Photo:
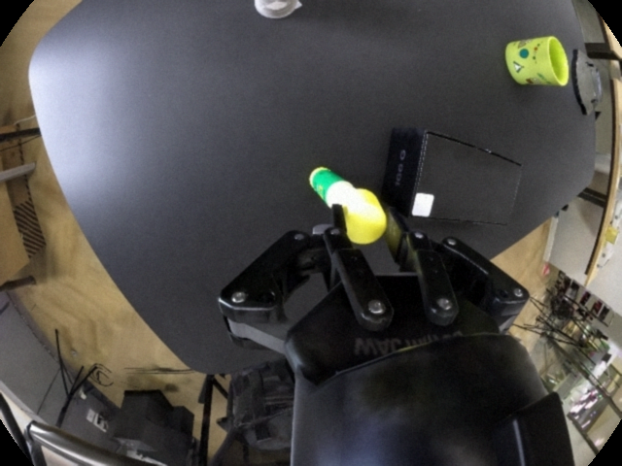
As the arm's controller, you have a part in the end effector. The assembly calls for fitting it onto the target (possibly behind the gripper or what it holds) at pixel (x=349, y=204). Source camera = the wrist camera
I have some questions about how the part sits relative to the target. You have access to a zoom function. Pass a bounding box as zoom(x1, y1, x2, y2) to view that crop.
zoom(300, 170, 400, 270)
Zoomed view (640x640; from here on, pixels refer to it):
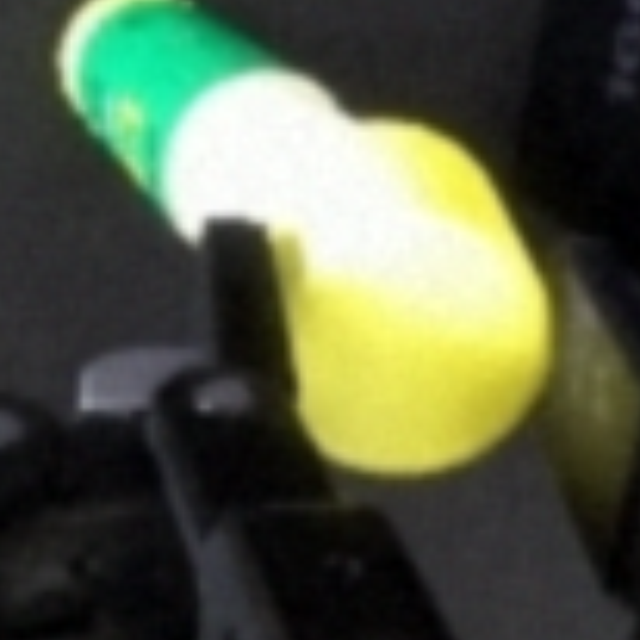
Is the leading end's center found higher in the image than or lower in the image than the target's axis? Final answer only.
higher
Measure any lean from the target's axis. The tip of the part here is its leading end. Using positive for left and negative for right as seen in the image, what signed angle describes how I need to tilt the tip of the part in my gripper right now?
12.0°
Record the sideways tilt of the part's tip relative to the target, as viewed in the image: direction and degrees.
Right, 12.0°
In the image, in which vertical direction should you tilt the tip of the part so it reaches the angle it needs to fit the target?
Down
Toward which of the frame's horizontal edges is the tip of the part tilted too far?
Toward the top edge
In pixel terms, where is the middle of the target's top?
(316, 220)
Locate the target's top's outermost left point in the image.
(224, 224)
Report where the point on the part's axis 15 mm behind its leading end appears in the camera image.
(394, 296)
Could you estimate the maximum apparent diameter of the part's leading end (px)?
255
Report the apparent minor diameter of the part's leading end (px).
232
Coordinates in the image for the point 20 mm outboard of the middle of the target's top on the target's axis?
(369, 268)
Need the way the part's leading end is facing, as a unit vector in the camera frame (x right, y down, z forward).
[0.03, -0.49, 0.87]
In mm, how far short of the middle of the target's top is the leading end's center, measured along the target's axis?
19 mm
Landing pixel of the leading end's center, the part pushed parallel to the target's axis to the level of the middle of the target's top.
(324, 198)
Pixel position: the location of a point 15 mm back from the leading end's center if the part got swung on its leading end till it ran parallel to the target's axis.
(423, 283)
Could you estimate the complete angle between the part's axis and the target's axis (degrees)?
13.5
